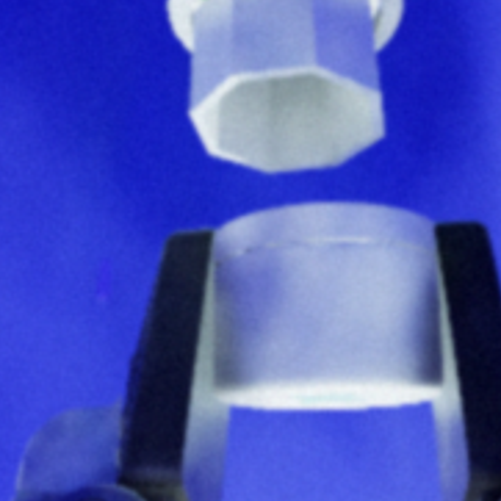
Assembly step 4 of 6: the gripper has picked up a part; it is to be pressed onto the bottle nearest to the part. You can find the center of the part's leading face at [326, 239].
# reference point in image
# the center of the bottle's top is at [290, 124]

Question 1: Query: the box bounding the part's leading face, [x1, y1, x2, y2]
[212, 198, 439, 270]
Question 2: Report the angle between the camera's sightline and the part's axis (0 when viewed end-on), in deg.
72 deg
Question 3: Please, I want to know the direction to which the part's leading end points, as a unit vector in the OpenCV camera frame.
[-0.01, -0.95, 0.30]
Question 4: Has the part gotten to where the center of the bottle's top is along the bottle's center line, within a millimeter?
no
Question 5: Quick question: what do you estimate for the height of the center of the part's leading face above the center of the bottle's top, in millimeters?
11 mm
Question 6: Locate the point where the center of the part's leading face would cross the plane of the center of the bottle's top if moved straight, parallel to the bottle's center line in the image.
[322, 166]
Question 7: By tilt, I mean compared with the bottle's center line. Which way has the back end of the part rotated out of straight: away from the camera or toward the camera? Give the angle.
Away from the camera, 6°
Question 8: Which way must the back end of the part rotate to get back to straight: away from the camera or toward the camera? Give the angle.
Toward the camera, 6°
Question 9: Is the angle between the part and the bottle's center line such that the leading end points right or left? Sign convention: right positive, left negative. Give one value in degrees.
1
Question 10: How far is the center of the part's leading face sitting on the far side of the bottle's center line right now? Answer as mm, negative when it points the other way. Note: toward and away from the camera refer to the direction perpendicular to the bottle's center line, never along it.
11
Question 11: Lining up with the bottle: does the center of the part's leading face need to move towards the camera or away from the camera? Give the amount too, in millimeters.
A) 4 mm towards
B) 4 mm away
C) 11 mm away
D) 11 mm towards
D
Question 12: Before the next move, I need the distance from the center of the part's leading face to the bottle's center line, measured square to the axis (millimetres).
12 mm
